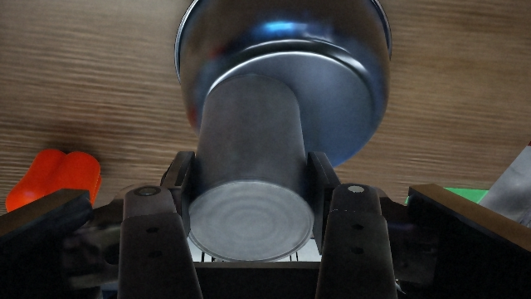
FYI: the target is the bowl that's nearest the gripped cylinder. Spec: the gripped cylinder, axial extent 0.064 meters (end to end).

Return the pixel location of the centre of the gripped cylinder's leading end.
[251, 114]
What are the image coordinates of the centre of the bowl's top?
[288, 124]
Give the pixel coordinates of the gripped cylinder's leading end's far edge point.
[254, 151]
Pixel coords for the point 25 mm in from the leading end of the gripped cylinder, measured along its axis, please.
[251, 150]
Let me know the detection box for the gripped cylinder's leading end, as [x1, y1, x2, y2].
[203, 71, 299, 151]
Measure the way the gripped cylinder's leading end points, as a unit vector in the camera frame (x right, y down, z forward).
[-0.02, -0.65, 0.76]
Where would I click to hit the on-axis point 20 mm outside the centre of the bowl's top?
[290, 155]
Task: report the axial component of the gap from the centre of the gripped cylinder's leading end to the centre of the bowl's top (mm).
5.9
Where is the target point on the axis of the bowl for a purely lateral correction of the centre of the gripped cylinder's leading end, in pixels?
[288, 132]
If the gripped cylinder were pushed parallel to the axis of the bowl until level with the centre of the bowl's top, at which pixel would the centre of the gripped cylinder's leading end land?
[251, 105]
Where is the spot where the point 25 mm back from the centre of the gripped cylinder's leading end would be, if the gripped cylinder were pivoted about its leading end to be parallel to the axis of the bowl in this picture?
[251, 155]
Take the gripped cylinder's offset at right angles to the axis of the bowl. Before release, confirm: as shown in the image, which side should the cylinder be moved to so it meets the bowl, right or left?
Right
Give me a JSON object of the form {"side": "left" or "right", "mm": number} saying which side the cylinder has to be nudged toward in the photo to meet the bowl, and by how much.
{"side": "right", "mm": 16.6}
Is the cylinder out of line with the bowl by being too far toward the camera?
Yes
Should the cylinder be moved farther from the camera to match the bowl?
Yes
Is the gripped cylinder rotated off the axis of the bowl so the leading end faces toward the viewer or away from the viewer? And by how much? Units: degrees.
6° away
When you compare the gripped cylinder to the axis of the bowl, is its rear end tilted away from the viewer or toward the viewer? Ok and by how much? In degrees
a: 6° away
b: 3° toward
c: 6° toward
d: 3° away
c
